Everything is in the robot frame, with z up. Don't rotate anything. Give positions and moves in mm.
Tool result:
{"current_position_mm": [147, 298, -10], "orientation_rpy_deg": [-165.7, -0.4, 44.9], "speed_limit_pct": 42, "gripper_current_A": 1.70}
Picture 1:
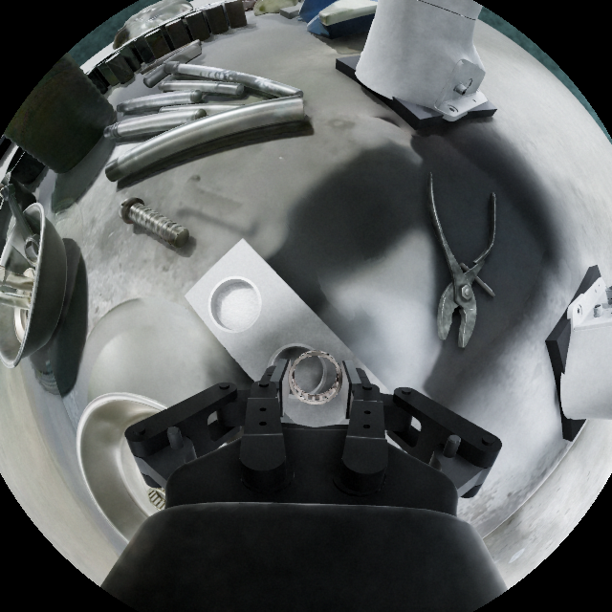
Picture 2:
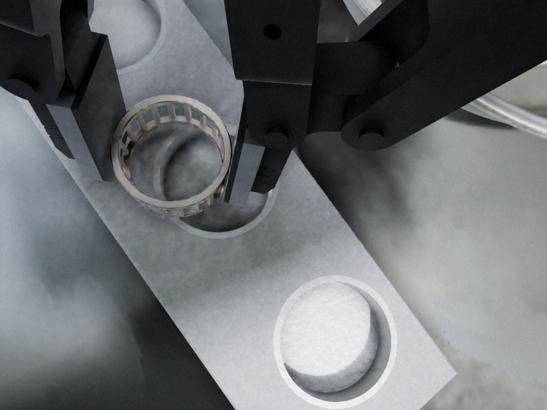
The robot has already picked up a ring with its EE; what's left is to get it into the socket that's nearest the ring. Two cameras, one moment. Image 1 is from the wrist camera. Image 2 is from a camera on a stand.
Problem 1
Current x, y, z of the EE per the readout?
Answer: [147, 298, -10]
